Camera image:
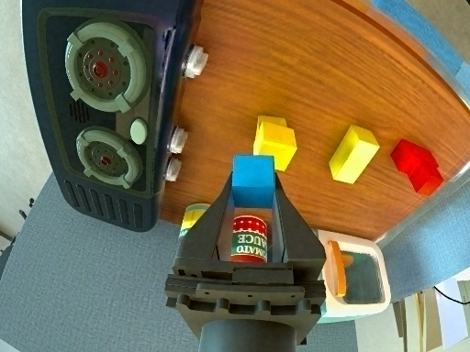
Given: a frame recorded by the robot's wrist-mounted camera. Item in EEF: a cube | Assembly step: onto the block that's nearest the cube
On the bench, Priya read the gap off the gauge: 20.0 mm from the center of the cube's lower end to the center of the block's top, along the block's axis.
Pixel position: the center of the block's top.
(274, 156)
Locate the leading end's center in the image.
(253, 166)
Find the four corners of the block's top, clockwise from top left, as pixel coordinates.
(262, 139), (297, 148), (284, 171), (252, 164)
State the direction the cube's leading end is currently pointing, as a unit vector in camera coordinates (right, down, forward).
[0.08, -0.79, 0.61]
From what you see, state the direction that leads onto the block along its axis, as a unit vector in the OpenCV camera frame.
[0.09, -0.72, 0.69]
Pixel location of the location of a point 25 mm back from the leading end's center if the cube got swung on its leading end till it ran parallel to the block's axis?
(252, 191)
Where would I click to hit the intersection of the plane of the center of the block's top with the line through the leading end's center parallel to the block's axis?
(254, 150)
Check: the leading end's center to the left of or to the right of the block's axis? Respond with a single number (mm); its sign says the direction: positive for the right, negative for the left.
-17
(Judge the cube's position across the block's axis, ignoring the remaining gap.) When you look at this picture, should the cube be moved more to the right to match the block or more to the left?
right
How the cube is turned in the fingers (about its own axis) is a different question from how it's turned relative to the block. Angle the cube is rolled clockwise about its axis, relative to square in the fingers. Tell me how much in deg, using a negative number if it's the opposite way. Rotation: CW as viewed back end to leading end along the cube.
+1
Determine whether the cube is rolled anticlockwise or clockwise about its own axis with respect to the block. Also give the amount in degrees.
anticlockwise, 15°
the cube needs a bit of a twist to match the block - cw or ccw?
cw
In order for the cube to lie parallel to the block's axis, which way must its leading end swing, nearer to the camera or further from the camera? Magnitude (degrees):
further, 6°
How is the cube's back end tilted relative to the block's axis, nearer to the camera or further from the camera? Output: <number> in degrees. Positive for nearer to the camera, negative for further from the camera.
-6
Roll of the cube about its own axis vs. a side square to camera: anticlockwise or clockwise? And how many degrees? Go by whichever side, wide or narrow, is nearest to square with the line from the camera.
0°
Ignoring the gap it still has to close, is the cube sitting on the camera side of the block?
Yes
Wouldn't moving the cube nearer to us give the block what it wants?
No
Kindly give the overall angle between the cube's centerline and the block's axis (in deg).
6°
